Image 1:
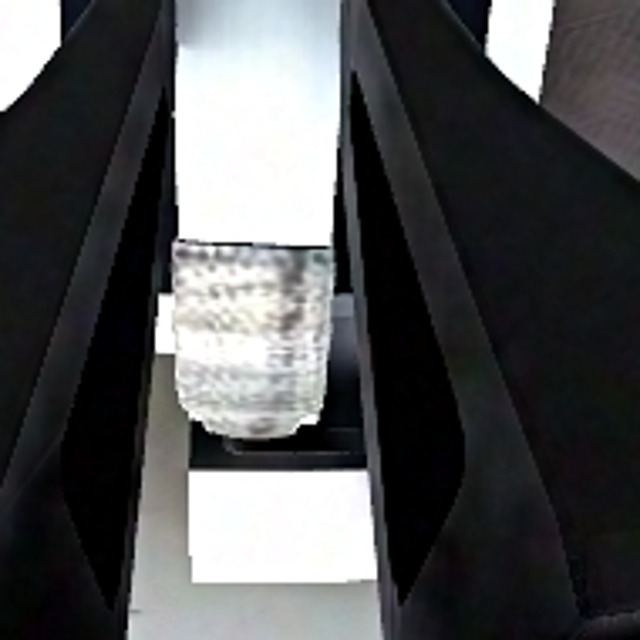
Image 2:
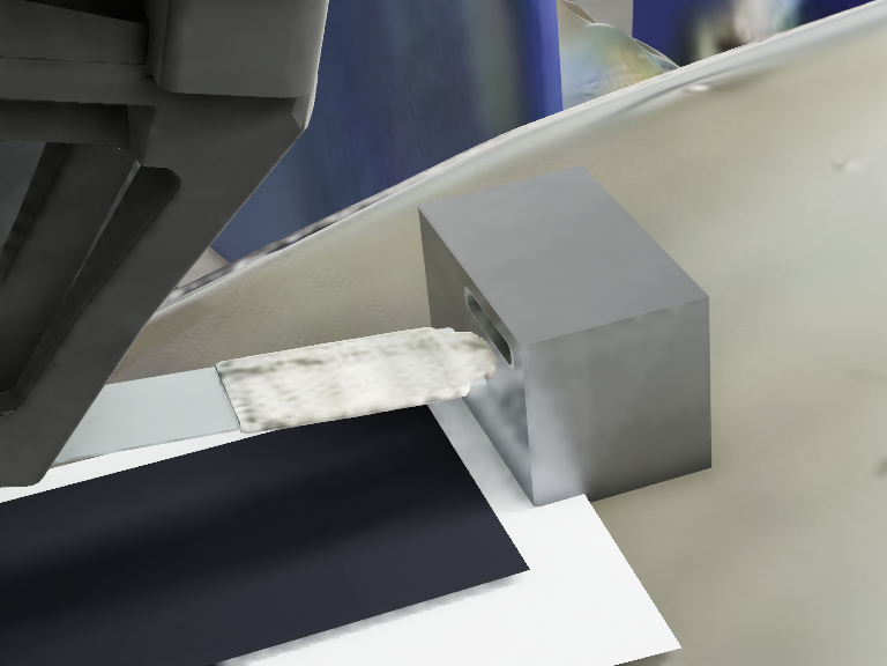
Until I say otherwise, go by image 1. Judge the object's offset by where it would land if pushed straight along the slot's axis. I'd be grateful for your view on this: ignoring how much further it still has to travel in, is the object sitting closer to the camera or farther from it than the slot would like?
closer

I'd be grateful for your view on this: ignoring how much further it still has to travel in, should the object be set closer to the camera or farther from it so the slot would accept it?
farther

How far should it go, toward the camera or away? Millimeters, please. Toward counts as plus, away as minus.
-0.8 mm

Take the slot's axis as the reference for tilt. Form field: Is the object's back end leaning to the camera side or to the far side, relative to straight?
The back end leans 6° to the camera side.

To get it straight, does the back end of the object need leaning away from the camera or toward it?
Away from the camera

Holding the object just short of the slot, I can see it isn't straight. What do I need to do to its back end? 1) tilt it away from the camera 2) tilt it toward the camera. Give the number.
1

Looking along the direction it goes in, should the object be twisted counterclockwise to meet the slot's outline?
Yes.

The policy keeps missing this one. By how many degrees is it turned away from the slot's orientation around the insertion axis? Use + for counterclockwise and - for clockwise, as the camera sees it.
-3°

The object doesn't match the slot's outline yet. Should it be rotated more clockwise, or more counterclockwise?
It should be rotated more counterclockwise.

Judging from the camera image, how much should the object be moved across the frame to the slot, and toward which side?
8.2 mm toward the right

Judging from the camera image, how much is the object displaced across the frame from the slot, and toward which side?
8.2 mm toward the left

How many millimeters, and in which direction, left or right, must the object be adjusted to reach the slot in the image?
8.2 mm, right
